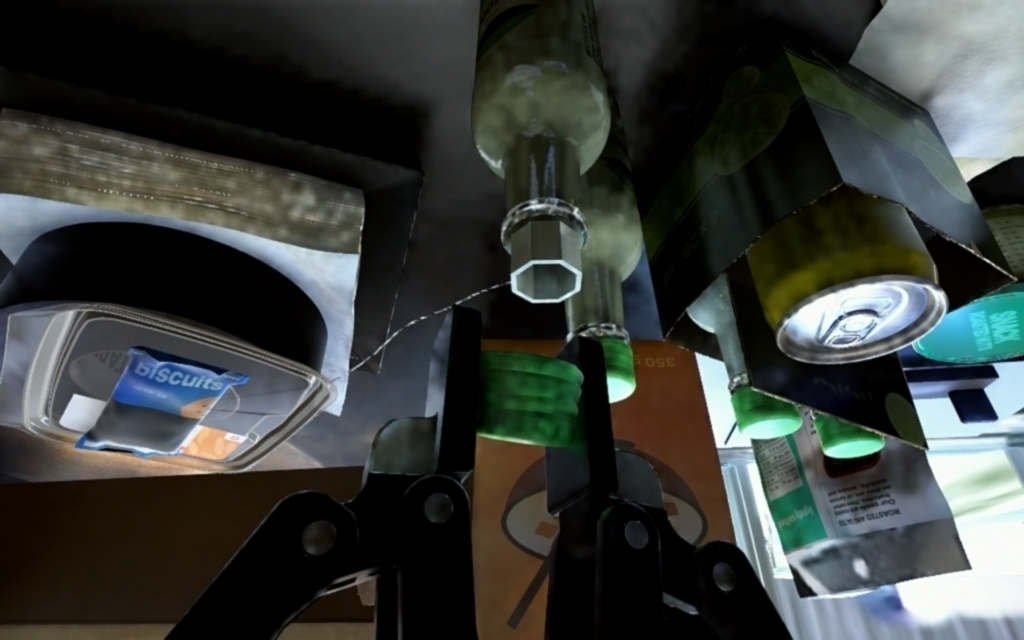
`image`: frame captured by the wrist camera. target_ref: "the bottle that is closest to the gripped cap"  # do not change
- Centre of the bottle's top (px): (546, 282)
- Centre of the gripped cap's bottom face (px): (526, 361)
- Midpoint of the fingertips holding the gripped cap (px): (516, 341)
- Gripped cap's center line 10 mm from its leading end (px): (519, 406)
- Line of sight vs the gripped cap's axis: 81°
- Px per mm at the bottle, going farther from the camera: 2.2
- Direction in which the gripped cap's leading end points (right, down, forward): [0.15, -0.96, 0.23]
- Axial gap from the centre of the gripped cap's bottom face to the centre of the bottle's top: 31.7 mm
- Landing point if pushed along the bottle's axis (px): (525, 252)
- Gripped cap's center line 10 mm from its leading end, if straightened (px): (526, 402)

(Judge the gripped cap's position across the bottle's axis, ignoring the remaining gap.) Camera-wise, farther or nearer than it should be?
Nearer

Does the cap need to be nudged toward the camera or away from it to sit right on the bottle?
Away from it

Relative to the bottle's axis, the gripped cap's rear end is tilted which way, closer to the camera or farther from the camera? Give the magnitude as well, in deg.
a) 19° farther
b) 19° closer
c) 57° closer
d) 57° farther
a

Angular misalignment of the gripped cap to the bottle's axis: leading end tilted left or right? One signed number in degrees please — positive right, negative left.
9

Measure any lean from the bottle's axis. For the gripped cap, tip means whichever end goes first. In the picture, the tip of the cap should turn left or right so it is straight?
left
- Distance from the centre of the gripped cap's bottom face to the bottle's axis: 14.1 mm
